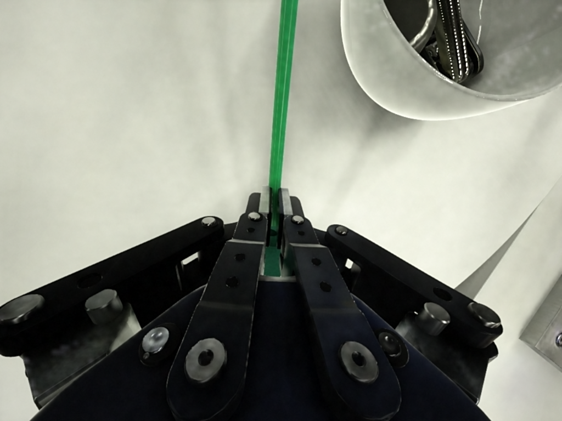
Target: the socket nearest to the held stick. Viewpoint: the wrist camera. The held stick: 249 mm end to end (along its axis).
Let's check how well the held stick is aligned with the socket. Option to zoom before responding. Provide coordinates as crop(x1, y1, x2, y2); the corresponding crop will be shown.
crop(220, 160, 320, 260)
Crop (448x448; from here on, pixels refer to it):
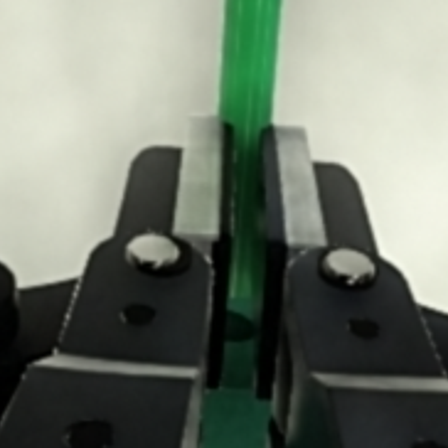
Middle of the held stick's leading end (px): [232, 286]
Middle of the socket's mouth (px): [224, 324]
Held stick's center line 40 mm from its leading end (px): [255, 23]
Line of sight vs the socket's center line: 60 degrees
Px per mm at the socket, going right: 6.4
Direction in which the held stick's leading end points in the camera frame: [-0.10, 0.93, 0.35]
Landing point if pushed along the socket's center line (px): [223, 322]
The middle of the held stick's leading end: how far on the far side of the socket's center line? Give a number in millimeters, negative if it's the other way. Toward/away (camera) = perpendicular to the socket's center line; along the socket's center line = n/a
1
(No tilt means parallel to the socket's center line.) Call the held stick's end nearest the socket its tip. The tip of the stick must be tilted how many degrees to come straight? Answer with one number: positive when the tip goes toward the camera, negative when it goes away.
-2°
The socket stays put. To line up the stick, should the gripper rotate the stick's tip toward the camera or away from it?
Rotate the tip 2° away from the camera.
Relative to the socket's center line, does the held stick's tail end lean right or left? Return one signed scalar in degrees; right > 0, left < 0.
-8
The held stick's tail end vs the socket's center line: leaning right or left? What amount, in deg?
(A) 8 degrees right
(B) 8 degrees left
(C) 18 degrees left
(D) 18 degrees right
B
